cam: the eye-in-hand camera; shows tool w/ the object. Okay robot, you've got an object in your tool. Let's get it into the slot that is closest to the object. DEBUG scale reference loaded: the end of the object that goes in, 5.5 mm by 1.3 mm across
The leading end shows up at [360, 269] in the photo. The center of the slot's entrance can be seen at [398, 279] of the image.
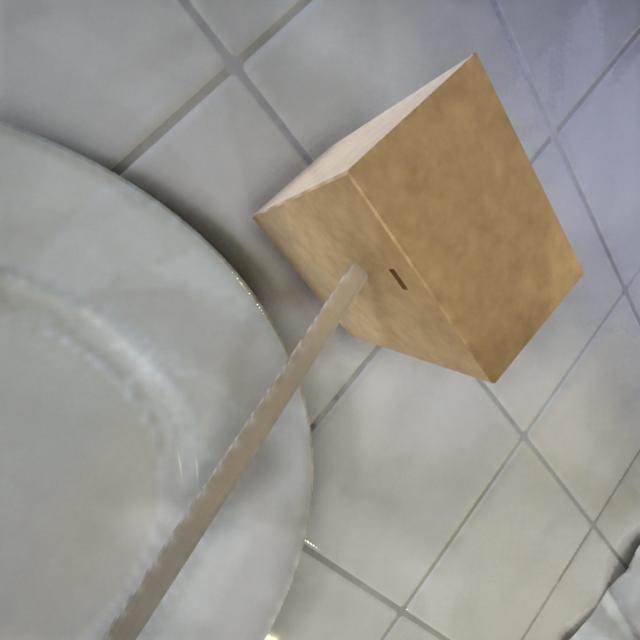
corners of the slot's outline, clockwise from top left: [388, 268], [393, 268], [408, 290], [403, 289]
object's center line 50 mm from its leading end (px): [234, 460]
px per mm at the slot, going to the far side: 1.8
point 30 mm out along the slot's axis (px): [307, 375]
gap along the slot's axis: 0.003 m
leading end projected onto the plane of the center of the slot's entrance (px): [369, 260]
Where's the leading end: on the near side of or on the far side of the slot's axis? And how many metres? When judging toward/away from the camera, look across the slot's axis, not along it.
far side, 0.003 m
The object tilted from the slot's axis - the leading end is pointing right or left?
left
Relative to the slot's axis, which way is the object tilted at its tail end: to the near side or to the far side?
near side
